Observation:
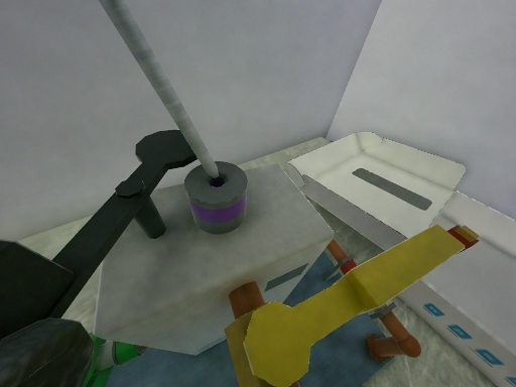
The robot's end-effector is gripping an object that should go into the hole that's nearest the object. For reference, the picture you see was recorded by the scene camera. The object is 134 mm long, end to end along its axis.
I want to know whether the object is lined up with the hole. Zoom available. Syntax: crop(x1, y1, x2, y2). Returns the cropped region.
crop(150, 100, 260, 210)
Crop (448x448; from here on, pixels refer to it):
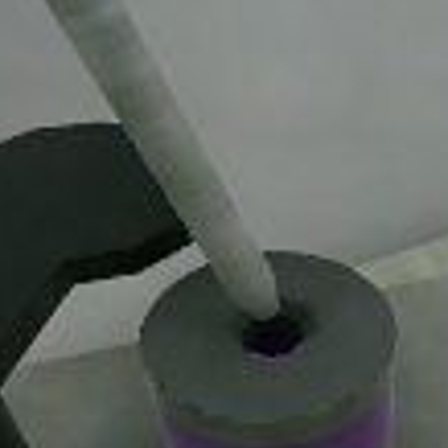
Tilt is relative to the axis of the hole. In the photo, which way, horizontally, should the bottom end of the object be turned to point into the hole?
Left
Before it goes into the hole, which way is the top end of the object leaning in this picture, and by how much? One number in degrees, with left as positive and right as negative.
20°
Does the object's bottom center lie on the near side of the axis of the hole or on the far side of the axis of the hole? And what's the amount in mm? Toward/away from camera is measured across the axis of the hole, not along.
0.5 mm to the near side
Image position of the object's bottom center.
[268, 313]
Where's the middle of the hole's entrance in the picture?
[271, 325]
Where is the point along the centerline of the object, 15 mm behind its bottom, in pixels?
[199, 196]
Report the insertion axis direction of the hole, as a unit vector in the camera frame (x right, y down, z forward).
[-0.09, 0.69, 0.72]
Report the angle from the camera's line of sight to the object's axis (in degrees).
56
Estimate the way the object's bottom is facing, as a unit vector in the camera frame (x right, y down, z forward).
[0.27, 0.66, 0.70]
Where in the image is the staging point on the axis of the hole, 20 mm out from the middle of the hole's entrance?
[254, 163]
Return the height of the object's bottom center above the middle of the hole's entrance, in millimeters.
2.3
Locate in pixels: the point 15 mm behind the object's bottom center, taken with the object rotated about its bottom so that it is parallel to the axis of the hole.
[255, 192]
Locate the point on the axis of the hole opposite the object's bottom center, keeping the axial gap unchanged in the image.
[270, 310]
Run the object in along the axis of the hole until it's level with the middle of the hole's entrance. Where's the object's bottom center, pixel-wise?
[269, 328]
